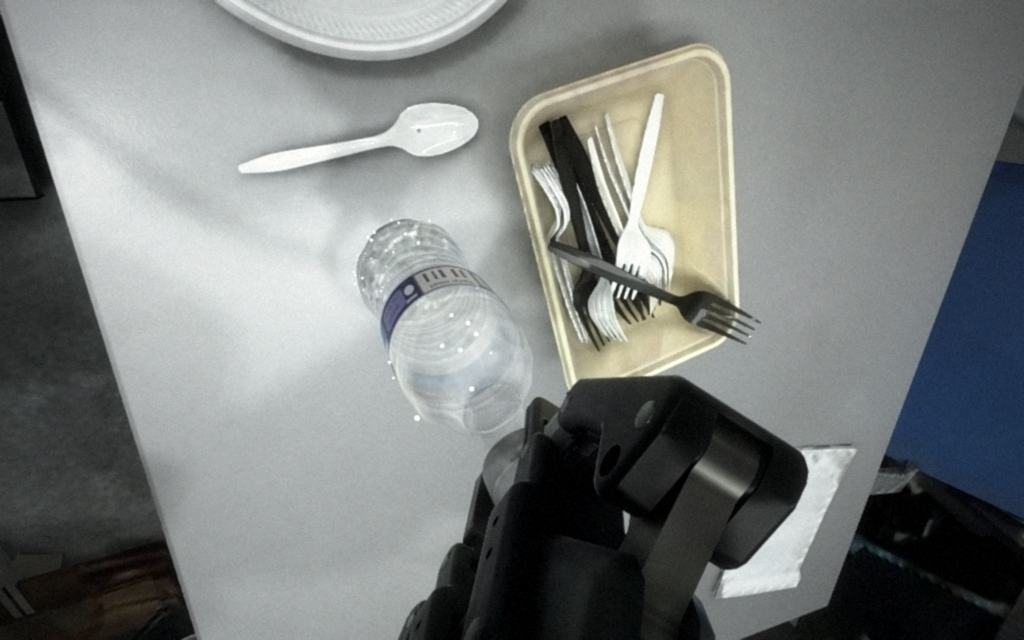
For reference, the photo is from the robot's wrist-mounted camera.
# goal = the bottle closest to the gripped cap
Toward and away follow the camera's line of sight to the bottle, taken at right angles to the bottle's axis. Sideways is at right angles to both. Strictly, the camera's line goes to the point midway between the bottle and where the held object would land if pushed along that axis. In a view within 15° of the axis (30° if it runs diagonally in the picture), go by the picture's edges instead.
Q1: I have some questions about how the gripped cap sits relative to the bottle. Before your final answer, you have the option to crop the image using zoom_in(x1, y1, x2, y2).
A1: zoom_in(420, 330, 610, 520)
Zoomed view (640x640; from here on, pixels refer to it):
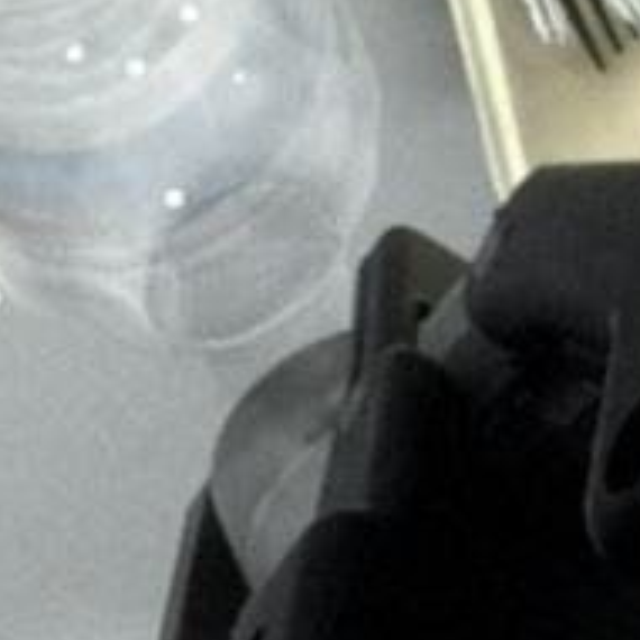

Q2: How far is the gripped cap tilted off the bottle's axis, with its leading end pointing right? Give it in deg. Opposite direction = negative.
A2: 2

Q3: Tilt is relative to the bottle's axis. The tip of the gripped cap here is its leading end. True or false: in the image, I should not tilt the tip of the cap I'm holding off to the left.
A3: False

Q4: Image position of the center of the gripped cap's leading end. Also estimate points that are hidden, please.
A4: [346, 438]

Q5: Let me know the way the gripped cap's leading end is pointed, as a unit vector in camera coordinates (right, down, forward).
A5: [-0.33, -0.46, 0.82]

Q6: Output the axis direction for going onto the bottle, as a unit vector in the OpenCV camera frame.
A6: [-0.34, -0.40, 0.85]

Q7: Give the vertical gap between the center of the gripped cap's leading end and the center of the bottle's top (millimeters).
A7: 22.2 mm

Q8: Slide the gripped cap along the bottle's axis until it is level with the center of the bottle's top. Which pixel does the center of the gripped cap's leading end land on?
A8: [274, 316]
